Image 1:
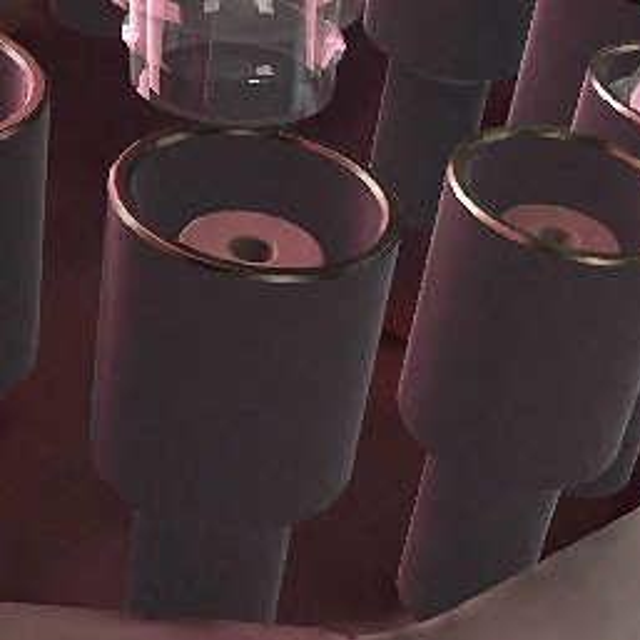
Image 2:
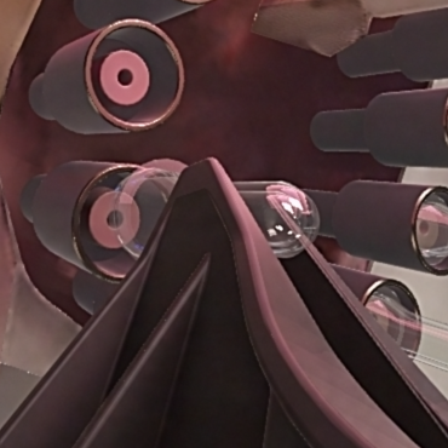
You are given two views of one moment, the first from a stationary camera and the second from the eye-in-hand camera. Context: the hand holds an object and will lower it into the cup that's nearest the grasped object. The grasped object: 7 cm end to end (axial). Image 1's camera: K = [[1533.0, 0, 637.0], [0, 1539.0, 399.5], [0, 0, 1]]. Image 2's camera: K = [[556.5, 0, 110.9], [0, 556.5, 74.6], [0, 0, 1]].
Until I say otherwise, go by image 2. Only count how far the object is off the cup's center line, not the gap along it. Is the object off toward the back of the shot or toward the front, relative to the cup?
Toward the front

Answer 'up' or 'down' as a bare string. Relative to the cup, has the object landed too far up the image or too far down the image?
up

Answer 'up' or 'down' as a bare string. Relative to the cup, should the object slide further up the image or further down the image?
down

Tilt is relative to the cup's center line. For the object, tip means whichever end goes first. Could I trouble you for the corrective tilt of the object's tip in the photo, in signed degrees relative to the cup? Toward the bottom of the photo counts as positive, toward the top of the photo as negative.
-5°

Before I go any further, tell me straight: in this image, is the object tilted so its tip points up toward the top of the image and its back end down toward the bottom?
No
